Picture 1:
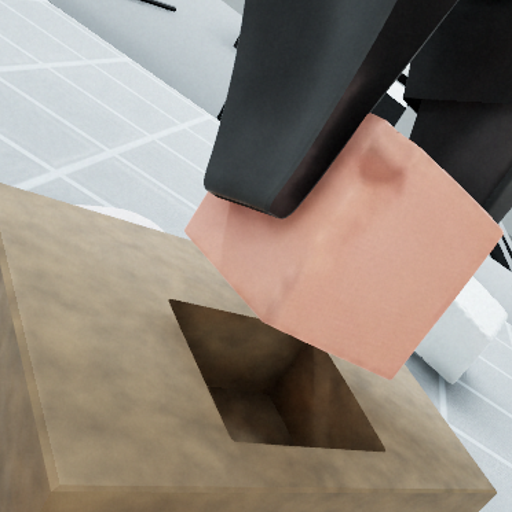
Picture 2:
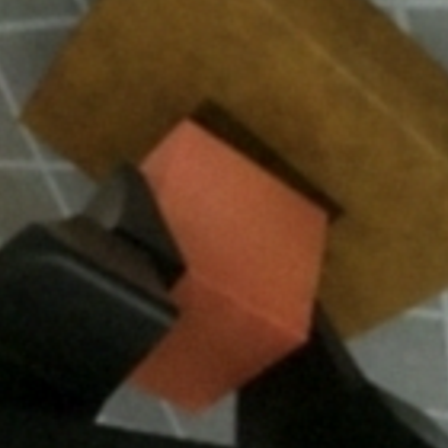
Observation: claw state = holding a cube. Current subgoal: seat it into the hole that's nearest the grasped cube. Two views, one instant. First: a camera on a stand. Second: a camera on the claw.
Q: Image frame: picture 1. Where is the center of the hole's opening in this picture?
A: (280, 376)
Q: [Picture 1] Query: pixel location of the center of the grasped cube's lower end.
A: (289, 308)
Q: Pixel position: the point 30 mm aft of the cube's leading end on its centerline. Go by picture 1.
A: (382, 175)
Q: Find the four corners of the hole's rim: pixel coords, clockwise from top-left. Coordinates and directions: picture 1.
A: (166, 297), (313, 330), (391, 452), (231, 442)
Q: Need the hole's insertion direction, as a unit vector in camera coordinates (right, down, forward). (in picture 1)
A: [-0.55, 0.72, 0.42]
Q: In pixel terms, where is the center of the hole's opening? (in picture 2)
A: (232, 194)
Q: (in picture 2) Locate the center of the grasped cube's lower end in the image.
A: (207, 212)
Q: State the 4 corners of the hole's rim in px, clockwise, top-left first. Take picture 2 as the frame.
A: (208, 95), (348, 212), (252, 277), (128, 179)
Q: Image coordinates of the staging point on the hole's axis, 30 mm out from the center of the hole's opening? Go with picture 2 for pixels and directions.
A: (176, 291)
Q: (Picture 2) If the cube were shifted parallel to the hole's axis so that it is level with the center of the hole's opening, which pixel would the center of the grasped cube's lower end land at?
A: (231, 174)
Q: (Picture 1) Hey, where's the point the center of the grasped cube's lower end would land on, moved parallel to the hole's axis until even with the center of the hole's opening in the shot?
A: (256, 356)
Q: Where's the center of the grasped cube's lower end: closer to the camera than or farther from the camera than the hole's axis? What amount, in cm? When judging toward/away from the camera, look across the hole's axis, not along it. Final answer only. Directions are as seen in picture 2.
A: closer, 0.6 cm
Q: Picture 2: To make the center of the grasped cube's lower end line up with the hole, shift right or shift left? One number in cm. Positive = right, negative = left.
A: +0.3
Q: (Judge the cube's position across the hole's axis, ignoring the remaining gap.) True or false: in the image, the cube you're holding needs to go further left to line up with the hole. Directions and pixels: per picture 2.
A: False
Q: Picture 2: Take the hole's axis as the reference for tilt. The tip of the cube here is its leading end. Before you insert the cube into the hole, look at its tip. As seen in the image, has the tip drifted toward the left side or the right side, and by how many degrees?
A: The left side, 12.1 degrees
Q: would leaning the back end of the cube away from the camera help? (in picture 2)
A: yes
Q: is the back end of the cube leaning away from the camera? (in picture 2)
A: no
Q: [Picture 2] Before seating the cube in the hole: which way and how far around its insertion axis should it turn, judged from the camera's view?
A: counterclockwise 1.7°
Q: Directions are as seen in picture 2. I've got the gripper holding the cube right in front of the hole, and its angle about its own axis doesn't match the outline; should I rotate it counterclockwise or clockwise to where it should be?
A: Rotate it 1.7° counterclockwise.
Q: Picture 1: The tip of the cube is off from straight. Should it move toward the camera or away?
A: away
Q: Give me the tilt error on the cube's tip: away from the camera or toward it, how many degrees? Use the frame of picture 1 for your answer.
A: Toward the camera, 14.2°
